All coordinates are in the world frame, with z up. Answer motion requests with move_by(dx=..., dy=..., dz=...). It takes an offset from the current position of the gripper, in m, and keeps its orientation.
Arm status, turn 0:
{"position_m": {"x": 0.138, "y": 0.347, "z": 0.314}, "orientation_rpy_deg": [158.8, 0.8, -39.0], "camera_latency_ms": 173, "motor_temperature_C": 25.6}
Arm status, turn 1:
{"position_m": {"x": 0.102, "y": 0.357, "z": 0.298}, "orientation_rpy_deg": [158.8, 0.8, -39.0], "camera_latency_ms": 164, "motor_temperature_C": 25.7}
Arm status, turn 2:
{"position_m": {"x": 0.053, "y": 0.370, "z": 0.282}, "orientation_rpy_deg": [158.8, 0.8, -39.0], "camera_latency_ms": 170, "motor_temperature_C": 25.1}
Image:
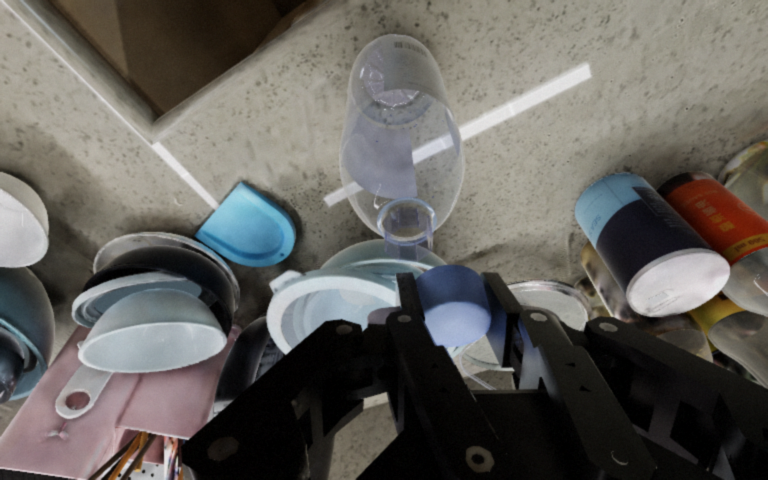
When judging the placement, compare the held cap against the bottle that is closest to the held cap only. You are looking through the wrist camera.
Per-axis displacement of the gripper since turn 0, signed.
{"x": -0.085, "y": 0.023, "z": -0.032}

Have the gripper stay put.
move_by(dx=0.000, dy=0.000, dz=0.000)
